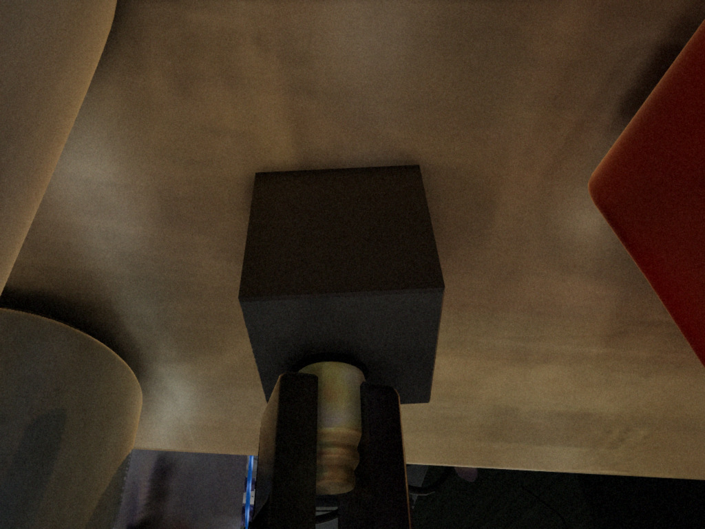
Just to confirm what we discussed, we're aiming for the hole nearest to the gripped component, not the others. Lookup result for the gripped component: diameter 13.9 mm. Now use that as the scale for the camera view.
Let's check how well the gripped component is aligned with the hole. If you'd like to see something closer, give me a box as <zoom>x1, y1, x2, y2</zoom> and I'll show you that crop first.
<zoom>210, 230, 480, 500</zoom>
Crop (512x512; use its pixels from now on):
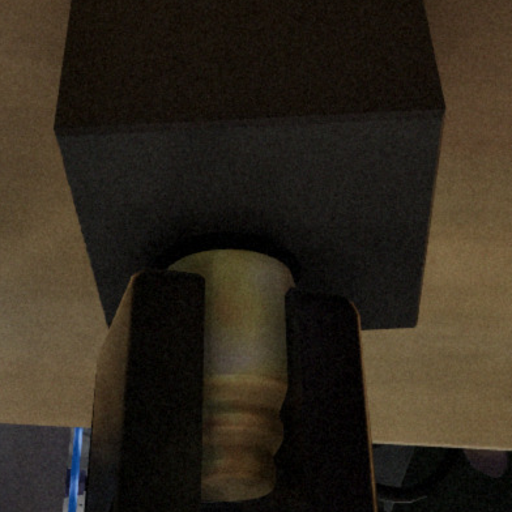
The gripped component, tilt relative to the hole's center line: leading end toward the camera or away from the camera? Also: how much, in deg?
Toward, 8°
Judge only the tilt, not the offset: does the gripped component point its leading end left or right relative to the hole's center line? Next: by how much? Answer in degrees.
Right, 1°
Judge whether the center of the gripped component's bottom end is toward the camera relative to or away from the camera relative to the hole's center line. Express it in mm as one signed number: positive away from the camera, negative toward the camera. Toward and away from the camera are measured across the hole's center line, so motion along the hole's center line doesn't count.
-4.6
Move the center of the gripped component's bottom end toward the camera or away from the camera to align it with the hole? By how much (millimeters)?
Away, 4.6 mm
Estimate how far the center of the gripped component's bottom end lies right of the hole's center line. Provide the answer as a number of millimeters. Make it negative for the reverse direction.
+0.2
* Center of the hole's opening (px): (225, 275)
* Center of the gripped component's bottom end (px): (227, 276)
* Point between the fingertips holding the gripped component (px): (224, 319)
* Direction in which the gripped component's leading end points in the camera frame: [-0.02, -0.80, 0.60]
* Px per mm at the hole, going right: 9.4
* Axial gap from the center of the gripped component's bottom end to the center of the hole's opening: 3.1 mm
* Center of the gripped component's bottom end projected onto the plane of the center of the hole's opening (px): (227, 250)
